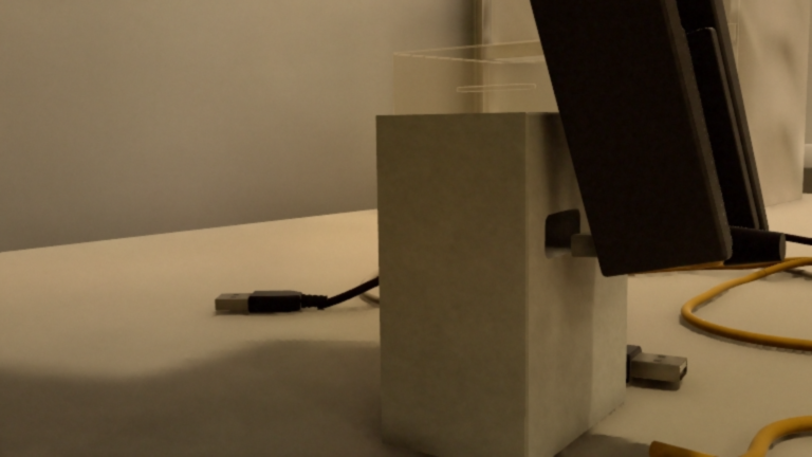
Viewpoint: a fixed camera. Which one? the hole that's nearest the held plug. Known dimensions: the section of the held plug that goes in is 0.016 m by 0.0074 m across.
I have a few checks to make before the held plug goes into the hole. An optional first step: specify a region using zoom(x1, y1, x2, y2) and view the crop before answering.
zoom(482, 80, 812, 410)
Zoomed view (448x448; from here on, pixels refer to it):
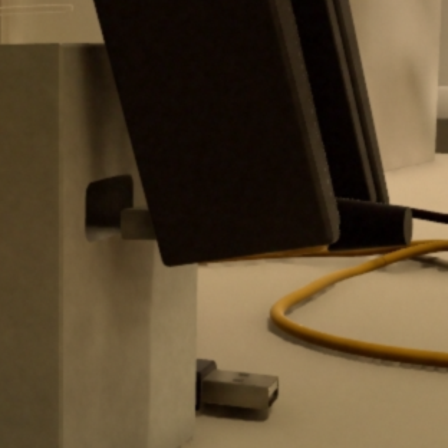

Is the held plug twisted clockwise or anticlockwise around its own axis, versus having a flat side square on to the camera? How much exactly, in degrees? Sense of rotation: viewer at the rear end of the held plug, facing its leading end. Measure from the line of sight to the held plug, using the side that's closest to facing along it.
Anticlockwise, 6°

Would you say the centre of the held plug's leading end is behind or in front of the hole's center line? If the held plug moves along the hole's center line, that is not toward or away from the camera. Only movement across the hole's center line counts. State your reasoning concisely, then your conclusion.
Leading end at (137, 221), hole at (110, 207)
Gap along the axis ≈ 2.2 mm
Pushed straight in, it lands at (123, 220)
Its miss has a component of 14.6 px away from the viewer
Scale that way ≈ 2.62 px/mm
Offset = 14.6 / 2.62 = 5.6 mm
Answer: Behind

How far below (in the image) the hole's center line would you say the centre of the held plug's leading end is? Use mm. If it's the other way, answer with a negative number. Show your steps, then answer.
Leading end at (137, 221), hole at (110, 207)
Gap along the axis ≈ 2.2 mm
Pushed straight in, it lands at (123, 220)
Its miss has a component of 12.3 px toward the bottom of the picture
Scale that way ≈ 6.56 px/mm
Offset = 12.3 / 6.56 = 1.9 mm
Answer: 1.9

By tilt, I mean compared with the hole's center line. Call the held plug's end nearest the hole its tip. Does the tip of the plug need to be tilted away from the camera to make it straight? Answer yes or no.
no

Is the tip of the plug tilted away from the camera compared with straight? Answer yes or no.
yes

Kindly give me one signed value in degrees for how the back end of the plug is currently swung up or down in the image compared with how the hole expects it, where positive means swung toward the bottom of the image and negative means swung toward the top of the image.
-3°

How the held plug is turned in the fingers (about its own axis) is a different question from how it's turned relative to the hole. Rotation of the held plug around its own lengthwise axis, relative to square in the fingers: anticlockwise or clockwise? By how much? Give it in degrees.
Clockwise, 6°
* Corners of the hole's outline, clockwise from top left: (85, 182), (133, 172), (132, 229), (85, 244)
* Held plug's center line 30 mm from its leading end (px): (338, 224)
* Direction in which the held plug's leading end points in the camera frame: [-0.81, -0.01, 0.59]
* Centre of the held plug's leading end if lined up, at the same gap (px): (123, 207)
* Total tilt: 3°
